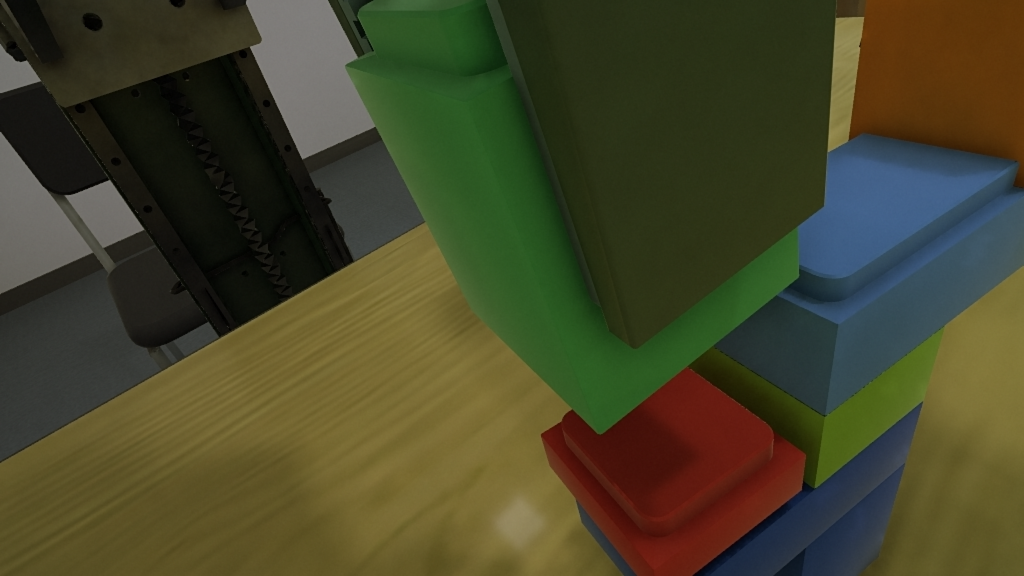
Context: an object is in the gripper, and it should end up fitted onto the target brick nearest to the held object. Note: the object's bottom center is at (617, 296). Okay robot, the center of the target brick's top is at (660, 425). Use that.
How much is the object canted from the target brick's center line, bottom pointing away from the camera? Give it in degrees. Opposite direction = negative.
4.4
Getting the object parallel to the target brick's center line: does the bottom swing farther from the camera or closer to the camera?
closer
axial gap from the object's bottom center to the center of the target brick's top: 30.3 mm
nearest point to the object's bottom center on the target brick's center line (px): (646, 282)
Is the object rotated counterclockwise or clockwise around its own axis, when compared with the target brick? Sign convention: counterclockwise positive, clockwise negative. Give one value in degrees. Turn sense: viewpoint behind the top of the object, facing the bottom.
1.3
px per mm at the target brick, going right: 6.0
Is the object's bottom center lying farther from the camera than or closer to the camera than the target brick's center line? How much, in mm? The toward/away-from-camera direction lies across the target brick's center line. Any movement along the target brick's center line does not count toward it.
closer, 2.4 mm
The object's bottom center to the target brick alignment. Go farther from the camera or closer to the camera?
farther
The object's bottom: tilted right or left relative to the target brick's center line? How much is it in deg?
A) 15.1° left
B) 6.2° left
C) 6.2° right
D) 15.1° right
C
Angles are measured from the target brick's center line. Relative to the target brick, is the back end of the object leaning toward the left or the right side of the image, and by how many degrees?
Toward the left side, 6.2 degrees
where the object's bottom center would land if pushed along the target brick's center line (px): (636, 438)
